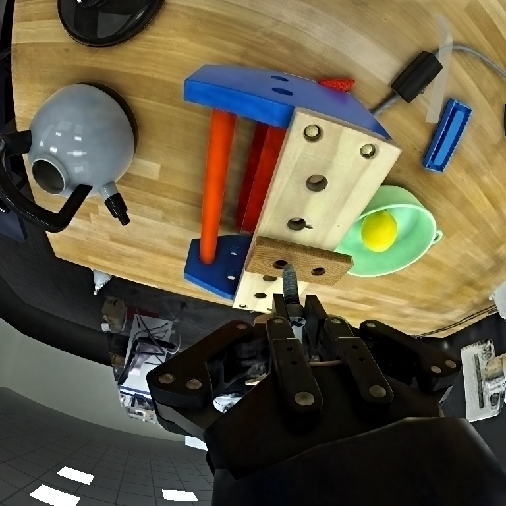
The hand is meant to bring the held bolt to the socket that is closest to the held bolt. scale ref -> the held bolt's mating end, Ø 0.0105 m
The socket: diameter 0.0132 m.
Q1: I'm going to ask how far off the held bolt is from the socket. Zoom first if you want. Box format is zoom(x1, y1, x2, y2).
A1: zoom(240, 230, 340, 330)
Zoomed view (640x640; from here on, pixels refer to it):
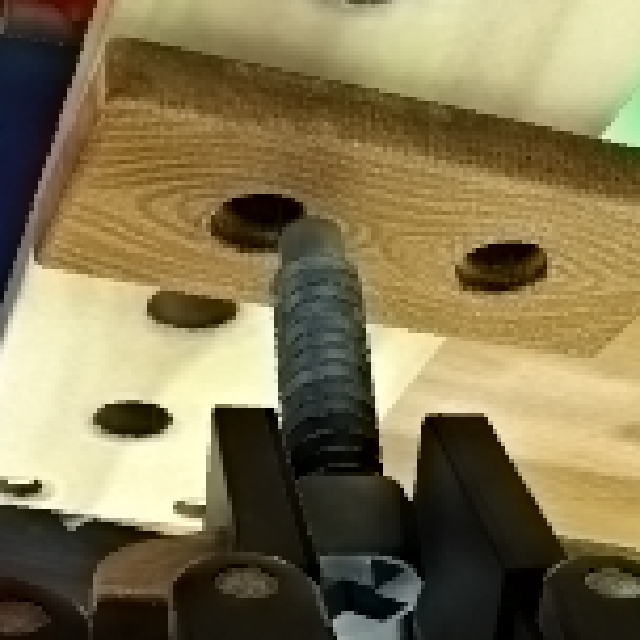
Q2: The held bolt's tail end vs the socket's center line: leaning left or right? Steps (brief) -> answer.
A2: Leading end at (311,237)
50 mm back along its center line: (342,578)
If it were straight, that would be at (324,612)
The difference has a component of 16.8 px right
At about 9.19 px/mm, that's 16.8 / 9.19 = 1.8 mm
Its tail end leans asin(1.8 / 50) = 2° that way, so its leading end points left
Answer: right
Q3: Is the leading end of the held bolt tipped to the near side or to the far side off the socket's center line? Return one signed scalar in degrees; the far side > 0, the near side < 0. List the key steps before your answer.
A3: If it were straight, the held bolt would be seen about 57° from end-on
It's seen about 47° from end-on
Its tail end leans 57 - 47 = 10° to the near side, so its leading end points to the far side
Answer: 10
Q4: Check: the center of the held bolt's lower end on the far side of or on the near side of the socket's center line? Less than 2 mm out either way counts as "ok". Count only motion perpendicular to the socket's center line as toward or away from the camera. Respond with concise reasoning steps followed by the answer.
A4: Leading end at (311,237), socket at (261,224)
Gap along the axis ≈ 6.3 mm
Pushed straight in, it lands at (309,196)
Its miss has a component of 26.1 px to the near side
Scale that way ≈ 4.33 px/mm
Offset = 26.1 / 4.33 = 6.0 mm
Answer: near side
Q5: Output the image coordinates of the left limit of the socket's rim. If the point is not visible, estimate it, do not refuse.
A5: (210,226)
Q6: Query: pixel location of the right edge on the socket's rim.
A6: (311,222)
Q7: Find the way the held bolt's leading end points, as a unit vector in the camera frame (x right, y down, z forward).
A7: [0.03, -0.69, 0.73]
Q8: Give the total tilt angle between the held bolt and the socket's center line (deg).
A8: 10 degrees
